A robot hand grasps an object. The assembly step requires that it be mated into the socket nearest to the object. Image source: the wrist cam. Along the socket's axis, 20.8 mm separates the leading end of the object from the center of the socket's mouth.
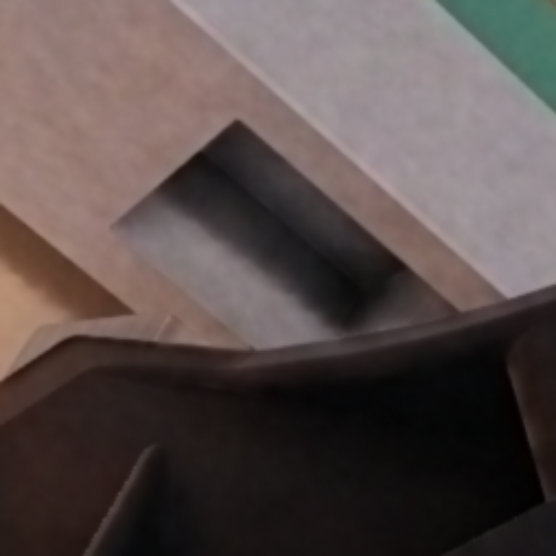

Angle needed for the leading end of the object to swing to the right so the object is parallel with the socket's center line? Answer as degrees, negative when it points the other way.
-1

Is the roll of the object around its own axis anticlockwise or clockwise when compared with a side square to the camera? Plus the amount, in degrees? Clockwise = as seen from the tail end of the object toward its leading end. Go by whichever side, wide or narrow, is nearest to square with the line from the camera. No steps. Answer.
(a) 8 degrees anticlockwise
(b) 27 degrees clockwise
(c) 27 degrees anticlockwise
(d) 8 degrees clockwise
b

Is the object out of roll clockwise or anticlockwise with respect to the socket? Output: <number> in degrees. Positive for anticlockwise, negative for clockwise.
-12

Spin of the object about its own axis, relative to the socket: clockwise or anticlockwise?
Clockwise

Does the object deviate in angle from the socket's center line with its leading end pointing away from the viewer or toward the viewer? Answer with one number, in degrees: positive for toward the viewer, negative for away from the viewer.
9
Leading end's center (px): (200, 402)
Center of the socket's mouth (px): (276, 269)
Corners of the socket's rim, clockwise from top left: (107, 228), (237, 117), (465, 315), (307, 392)
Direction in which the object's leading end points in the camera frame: [0.50, -0.82, 0.29]
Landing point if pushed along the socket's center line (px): (284, 263)
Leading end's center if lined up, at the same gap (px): (192, 407)
